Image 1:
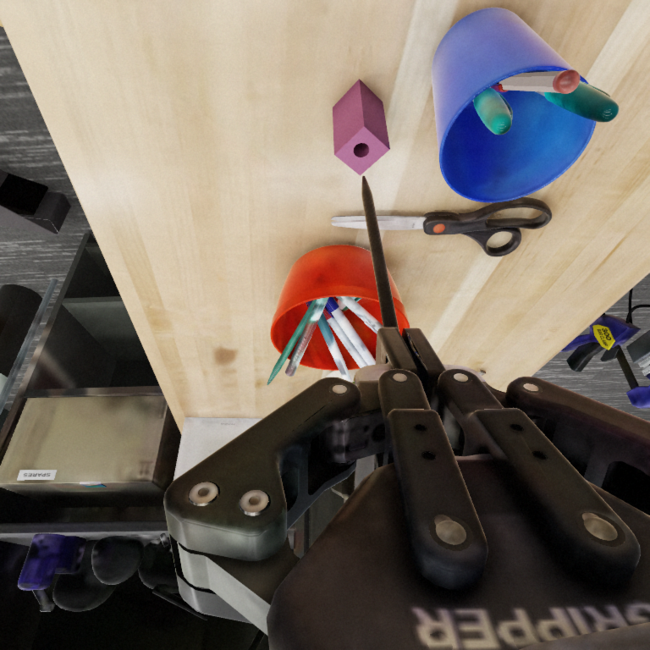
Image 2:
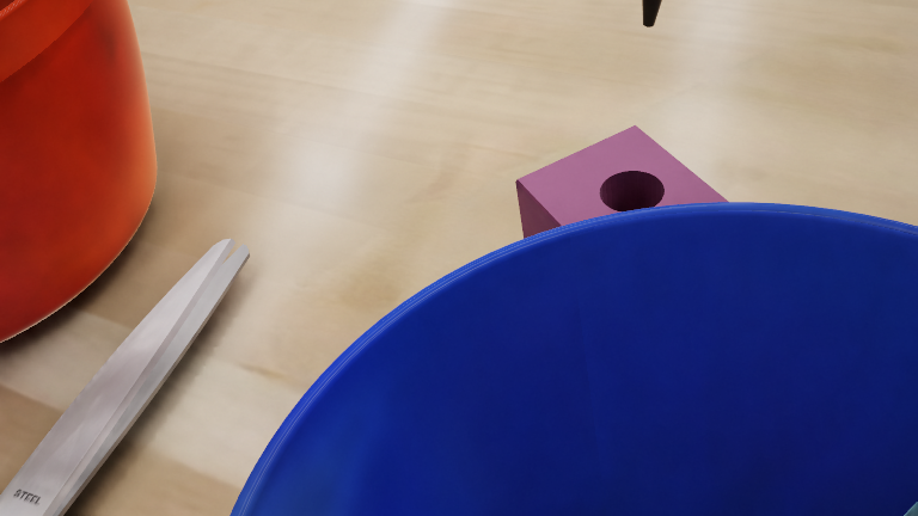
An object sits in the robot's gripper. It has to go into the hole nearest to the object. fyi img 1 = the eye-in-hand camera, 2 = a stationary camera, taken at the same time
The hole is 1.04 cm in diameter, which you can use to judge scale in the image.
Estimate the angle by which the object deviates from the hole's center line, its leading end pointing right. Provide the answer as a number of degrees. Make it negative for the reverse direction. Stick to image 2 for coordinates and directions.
-7

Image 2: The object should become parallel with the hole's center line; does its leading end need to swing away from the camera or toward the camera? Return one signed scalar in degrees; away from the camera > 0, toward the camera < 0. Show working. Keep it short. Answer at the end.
If it were straight, the object would be seen about 59° from end-on
It's seen about 56° from end-on
Its back end leans 59 - 56 = 3° toward the camera, so its leading end points away from the camera
Answer: -3

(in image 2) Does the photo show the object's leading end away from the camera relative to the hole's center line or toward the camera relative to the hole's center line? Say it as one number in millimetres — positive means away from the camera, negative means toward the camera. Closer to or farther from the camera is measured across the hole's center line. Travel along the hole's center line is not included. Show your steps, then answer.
Image 2: leading end at (648, 23), hole at (631, 191)
Image 1: leading end at (363, 176), hole at (361, 150)
Let g be the gap along the axis, d the offset away from image 2's camera, and s the offset to the right in image 2
s ≈ 3.0 mm
In image 2 it looks 23.2 mm out along the axis: 0.75 g + 0.66 d - 0.01 s = 23.2
In image 1 it looks -0.1 mm across the axis (right is positive): -1.0 d - 0.08 s = -0.1
Solving: g = 31.1 mm, d = -0.1 mm
Answer: -0.1

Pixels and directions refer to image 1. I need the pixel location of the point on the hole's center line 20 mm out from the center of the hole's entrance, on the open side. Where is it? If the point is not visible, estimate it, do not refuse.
(363, 169)

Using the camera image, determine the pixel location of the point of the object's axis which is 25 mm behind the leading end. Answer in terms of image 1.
(367, 199)

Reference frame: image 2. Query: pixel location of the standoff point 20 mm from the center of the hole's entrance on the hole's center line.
(628, 89)

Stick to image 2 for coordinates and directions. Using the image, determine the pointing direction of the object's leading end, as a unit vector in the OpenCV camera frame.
[0.04, 0.66, 0.75]

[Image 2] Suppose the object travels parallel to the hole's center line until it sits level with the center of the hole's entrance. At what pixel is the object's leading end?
(650, 191)

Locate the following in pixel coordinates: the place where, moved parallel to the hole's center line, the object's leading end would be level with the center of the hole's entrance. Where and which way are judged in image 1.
(360, 146)

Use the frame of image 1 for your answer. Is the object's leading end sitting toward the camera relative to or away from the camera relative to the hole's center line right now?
Toward

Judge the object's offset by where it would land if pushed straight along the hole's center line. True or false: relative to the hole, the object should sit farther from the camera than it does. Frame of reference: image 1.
True

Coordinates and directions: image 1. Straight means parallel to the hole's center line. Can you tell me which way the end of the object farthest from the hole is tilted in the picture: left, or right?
Right
